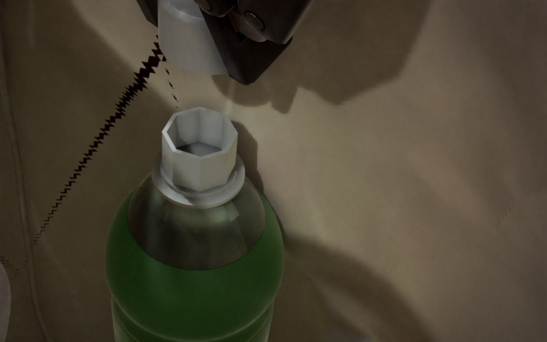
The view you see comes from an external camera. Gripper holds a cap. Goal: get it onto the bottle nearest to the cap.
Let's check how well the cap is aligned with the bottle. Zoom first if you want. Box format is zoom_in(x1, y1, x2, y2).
zoom_in(70, 0, 340, 270)
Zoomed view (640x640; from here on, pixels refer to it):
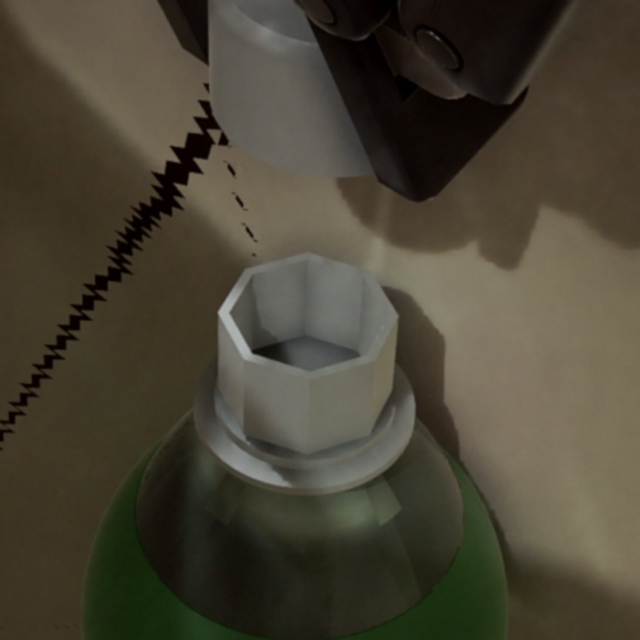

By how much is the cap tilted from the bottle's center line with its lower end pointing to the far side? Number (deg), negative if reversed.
+1.5

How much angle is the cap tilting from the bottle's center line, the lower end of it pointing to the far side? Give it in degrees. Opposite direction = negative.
+1.5

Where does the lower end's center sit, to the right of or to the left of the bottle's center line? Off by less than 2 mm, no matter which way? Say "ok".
ok

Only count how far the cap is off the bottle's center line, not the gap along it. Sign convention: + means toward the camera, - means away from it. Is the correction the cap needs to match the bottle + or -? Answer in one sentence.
The correction is +.

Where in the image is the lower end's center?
[329, 96]

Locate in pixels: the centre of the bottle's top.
[309, 313]

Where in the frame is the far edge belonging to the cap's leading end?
[333, 21]

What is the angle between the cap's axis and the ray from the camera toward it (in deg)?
49.8°

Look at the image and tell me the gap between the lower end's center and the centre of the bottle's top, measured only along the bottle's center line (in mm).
35 mm

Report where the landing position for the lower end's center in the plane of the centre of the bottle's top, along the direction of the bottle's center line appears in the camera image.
[320, 293]

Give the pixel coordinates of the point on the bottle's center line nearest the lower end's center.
[318, 116]
